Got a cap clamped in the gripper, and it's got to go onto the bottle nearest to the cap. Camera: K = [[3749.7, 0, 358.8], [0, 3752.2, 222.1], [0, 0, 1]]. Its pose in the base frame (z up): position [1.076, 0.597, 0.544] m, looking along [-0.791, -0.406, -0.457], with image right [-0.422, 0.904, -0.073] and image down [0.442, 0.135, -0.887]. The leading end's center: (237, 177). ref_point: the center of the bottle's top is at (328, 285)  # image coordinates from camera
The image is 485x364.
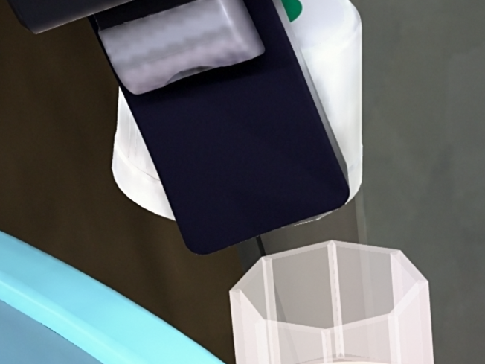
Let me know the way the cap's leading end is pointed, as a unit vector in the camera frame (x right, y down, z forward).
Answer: [-0.04, 0.89, 0.45]
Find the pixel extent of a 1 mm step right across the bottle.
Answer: 7.8
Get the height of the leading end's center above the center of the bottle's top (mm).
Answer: 13.1 mm
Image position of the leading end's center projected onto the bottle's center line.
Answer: (320, 194)
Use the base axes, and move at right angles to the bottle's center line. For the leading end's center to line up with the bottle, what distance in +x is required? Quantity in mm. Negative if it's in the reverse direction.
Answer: 1.3
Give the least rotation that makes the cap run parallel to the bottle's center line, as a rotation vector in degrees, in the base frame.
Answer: [5, 3, 0]
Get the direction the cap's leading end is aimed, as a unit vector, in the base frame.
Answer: [0.06, -0.10, -0.99]
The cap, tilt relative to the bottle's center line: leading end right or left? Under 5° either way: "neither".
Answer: left
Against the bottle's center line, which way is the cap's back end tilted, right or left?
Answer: right
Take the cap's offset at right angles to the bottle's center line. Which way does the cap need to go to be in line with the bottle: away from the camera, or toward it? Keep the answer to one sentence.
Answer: It needs to go toward the camera.
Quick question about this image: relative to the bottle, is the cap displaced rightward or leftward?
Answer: It's displaced leftward.
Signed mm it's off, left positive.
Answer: 10.4 mm
